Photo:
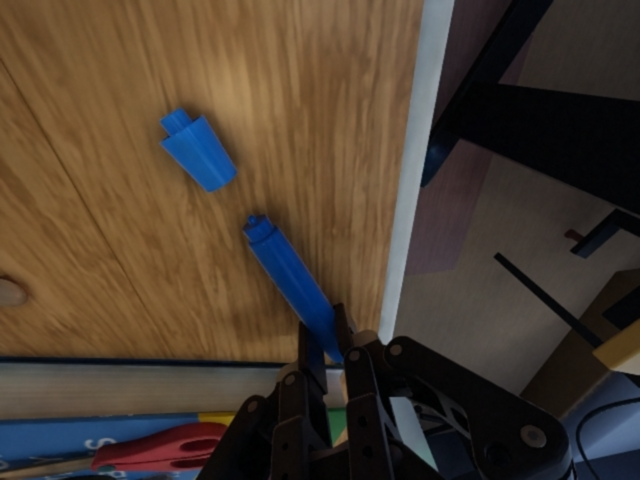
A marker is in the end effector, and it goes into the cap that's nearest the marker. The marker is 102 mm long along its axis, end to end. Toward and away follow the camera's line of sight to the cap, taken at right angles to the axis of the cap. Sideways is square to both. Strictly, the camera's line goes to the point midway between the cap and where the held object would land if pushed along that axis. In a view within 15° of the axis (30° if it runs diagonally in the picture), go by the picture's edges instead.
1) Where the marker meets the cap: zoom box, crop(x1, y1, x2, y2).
crop(150, 140, 310, 300)
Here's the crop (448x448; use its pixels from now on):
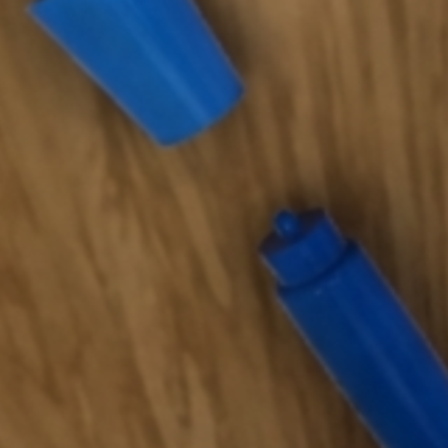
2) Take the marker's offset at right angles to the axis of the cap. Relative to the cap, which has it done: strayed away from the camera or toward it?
away
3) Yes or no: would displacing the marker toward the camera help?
Yes
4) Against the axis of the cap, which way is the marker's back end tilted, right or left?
left
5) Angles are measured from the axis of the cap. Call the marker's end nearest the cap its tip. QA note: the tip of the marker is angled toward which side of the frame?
Right
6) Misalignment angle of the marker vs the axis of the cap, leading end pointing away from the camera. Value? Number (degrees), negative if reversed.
5
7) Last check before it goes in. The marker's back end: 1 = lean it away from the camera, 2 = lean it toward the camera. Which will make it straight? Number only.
1
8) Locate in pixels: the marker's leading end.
(278, 211)
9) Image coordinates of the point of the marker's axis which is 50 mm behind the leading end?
(426, 426)
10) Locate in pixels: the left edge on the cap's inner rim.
(163, 142)
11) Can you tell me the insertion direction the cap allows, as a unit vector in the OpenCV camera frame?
[-0.44, -0.70, -0.55]
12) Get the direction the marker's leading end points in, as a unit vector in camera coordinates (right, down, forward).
[-0.44, -0.77, -0.47]
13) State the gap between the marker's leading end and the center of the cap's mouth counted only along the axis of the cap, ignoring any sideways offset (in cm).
1.93 cm
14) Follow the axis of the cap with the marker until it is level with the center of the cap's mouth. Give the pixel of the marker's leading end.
(199, 110)
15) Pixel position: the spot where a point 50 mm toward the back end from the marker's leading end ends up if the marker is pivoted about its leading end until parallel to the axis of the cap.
(429, 406)
